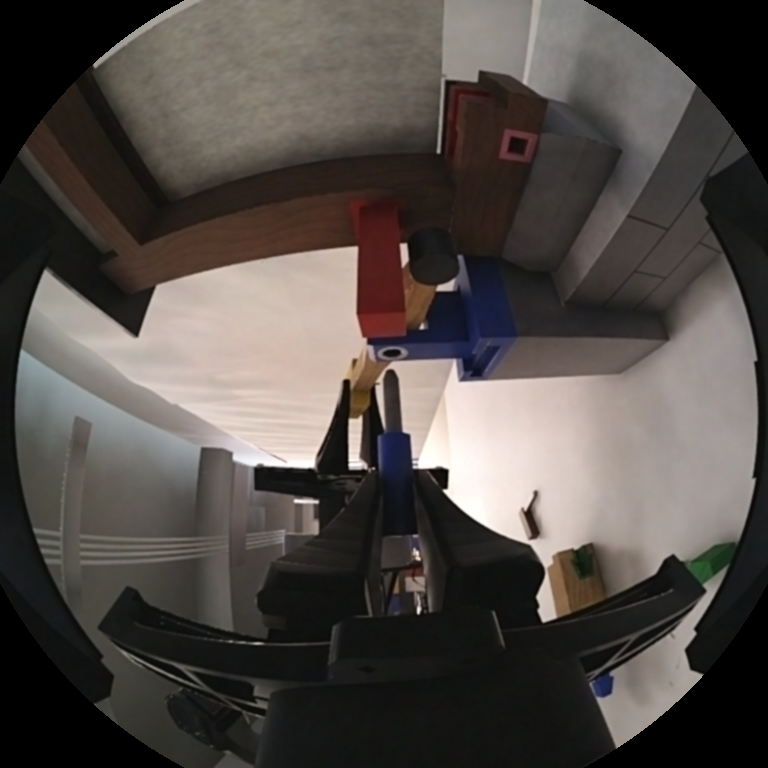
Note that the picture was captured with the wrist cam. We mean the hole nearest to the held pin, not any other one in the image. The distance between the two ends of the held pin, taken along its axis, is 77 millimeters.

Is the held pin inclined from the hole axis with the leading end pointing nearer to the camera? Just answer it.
No
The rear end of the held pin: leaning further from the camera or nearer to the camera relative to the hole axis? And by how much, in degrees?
10.9° nearer
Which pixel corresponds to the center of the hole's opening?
(392, 353)
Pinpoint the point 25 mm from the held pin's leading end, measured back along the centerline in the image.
(393, 417)
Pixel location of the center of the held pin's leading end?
(390, 370)
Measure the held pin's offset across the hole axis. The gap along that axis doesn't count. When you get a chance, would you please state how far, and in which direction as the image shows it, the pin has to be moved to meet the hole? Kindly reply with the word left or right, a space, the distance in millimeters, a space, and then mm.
right 1.7 mm
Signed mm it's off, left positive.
1.7 mm
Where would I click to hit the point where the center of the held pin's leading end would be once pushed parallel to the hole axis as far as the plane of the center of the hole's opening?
(389, 355)
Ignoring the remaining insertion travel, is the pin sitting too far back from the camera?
Yes.
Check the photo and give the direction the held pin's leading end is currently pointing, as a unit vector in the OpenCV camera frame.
[-0.04, -0.86, 0.50]
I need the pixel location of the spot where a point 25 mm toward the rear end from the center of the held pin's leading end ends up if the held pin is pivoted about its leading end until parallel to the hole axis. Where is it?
(392, 420)
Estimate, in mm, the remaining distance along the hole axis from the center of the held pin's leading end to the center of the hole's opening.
8.0 mm
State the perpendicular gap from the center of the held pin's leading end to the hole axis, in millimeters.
3.1
